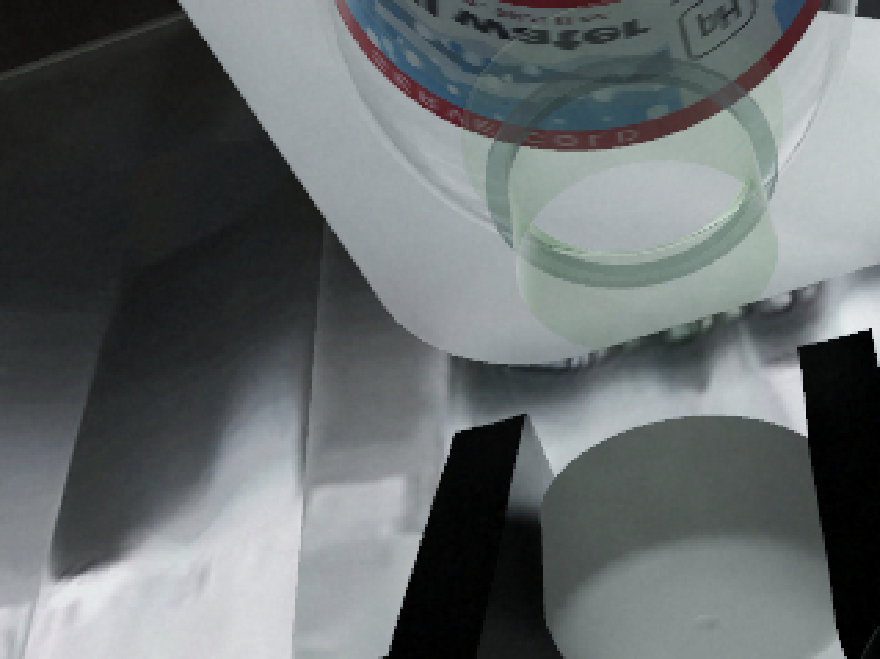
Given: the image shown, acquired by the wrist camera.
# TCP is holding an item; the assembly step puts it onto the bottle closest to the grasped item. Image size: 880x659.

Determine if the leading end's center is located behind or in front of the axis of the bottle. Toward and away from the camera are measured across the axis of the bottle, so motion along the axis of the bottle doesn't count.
behind
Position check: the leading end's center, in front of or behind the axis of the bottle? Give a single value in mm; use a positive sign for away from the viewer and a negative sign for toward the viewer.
16.6
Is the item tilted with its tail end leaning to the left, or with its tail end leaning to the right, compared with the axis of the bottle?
left
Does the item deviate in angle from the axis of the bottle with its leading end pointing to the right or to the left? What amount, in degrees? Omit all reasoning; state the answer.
right, 3 deg
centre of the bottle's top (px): (635, 185)
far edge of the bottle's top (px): (653, 287)
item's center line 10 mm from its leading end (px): (704, 611)
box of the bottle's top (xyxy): [484, 63, 778, 290]
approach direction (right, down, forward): [-0.18, -0.67, 0.72]
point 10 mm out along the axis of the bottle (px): (648, 256)
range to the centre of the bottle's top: 12.9 cm
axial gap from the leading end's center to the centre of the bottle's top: 26.8 mm
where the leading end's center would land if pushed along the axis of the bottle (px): (654, 303)
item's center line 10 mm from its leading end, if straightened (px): (710, 609)
